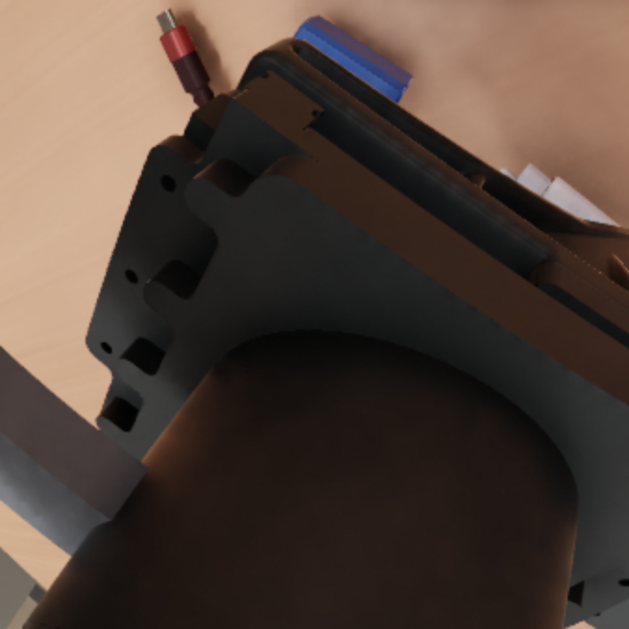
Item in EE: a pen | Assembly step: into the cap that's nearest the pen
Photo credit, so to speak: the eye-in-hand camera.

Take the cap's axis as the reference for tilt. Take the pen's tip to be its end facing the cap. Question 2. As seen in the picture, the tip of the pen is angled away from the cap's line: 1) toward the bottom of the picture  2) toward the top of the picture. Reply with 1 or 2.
2

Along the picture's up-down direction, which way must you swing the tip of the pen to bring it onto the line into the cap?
Downward

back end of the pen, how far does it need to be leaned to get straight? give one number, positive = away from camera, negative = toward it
+8°

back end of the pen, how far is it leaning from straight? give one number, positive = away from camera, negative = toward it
-8°

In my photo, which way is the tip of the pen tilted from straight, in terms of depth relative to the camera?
Away from the camera
